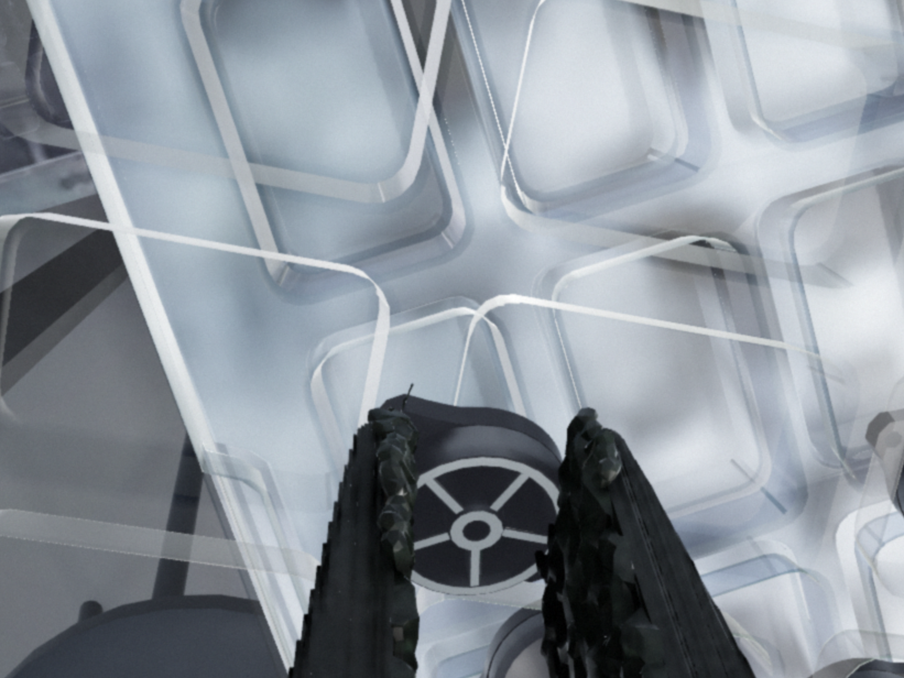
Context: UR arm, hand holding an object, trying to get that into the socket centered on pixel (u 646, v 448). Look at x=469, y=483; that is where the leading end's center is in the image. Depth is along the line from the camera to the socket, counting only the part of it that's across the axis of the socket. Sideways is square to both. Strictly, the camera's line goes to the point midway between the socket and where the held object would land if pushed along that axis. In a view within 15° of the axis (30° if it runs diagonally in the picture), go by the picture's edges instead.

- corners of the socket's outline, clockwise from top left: x=476, y=293, x=863, y=360, x=802, y=590, x=427, y=536
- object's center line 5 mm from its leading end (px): x=474, y=518
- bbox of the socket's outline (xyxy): [427, 293, 863, 590]
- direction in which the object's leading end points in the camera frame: [-0.11, -0.51, 0.85]
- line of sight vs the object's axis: 42 degrees
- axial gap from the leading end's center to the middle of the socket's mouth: 6 mm
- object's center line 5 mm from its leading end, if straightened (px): x=474, y=503
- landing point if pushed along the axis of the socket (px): x=464, y=462

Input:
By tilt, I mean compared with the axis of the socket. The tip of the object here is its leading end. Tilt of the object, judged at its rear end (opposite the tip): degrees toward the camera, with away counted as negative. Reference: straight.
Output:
-19°

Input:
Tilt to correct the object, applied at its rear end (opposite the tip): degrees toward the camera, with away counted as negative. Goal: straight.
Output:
19°
